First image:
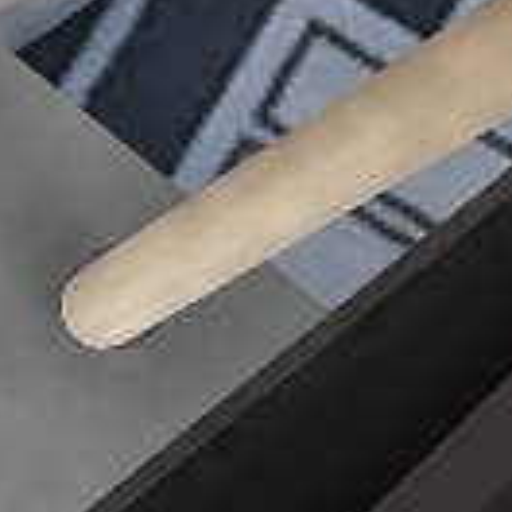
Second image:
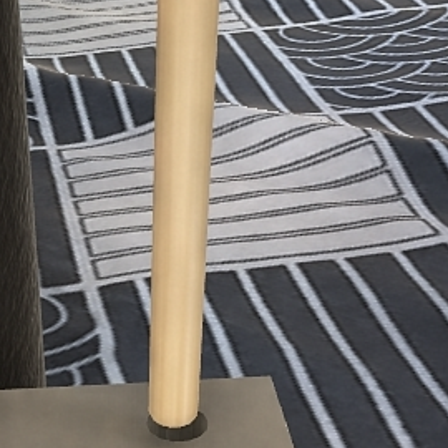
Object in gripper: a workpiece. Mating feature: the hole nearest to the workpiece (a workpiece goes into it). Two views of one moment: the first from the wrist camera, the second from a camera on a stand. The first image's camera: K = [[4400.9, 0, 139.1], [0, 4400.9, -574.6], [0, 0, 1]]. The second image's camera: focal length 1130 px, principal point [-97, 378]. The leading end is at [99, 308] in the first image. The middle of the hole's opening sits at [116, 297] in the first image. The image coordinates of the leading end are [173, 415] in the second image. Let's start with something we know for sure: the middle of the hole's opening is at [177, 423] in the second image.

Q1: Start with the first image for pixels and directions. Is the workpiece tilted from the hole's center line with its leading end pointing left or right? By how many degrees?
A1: 0 degrees
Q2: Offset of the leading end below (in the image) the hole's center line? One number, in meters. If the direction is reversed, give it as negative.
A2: 0.0012
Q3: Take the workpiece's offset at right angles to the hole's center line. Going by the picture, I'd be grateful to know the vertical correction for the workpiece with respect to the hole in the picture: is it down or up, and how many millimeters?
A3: Up, 1.2 mm
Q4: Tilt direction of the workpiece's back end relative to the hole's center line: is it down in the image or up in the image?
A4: Down
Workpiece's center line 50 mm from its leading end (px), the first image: [335, 160]
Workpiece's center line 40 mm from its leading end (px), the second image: [187, 32]
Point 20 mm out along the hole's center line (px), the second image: [179, 255]
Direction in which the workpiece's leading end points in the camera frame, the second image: [0.11, 0.81, 0.58]
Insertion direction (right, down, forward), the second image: [0.12, 0.82, 0.55]
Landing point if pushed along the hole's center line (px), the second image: [172, 434]
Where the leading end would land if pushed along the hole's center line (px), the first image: [89, 315]
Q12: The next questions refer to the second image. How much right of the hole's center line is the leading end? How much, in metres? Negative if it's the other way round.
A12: -0.0004
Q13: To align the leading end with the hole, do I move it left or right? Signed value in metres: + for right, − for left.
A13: 0.0004
